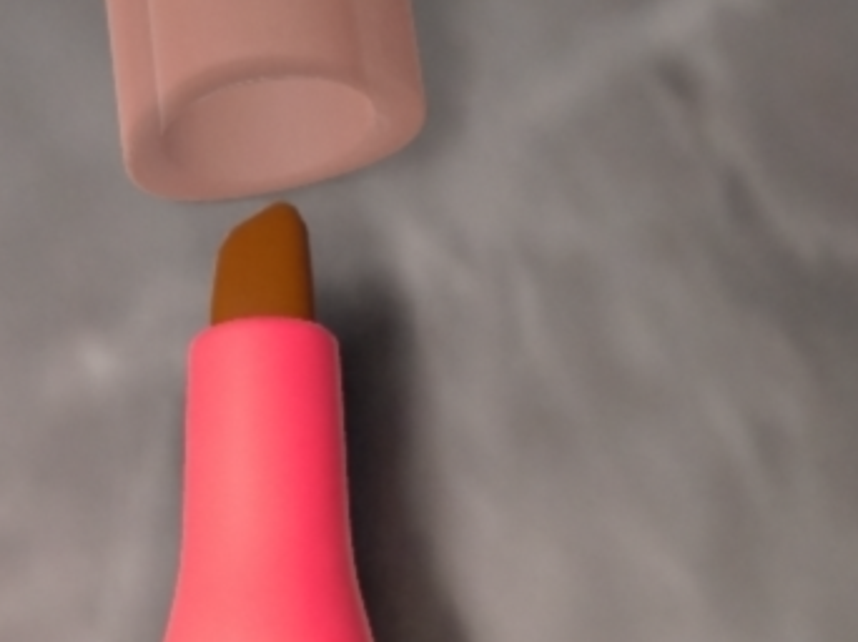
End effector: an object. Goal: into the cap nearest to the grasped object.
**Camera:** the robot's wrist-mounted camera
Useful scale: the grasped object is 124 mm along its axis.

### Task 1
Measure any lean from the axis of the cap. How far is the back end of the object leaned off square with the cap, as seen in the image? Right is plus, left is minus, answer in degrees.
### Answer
-6.2°

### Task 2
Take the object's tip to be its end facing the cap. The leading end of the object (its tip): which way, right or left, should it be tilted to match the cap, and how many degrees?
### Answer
Left, 6.2°

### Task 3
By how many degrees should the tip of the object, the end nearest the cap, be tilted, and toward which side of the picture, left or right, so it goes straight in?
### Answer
6.2° to the left

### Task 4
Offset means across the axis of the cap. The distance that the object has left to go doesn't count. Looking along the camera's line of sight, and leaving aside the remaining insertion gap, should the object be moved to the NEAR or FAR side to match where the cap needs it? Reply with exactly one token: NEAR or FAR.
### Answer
FAR
